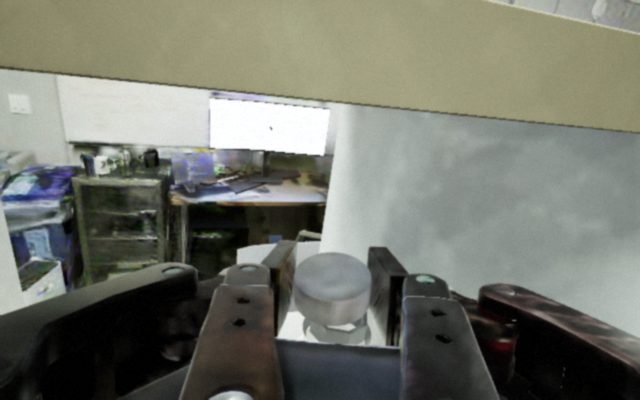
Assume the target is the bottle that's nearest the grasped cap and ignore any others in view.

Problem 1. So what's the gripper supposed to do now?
Tilt the grasped cap's top 6.0° right and 5.5° to the far side, pivoting on its lower end. Shift the grasped cap 0.4 cm right and 0.3 cm to the far side. Then guide it straight on.
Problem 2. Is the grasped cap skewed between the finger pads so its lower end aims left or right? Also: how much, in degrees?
right, 1.6°
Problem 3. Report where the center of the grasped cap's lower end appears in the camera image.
(331, 298)
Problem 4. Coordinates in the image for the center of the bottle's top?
(339, 312)
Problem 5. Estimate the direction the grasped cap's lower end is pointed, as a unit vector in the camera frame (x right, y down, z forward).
[-0.01, 0.90, 0.44]
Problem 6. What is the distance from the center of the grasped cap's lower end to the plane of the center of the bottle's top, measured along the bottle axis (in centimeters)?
0.8 cm
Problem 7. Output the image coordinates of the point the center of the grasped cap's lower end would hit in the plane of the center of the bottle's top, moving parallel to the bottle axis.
(329, 315)
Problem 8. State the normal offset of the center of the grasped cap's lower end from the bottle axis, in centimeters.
0.5 cm
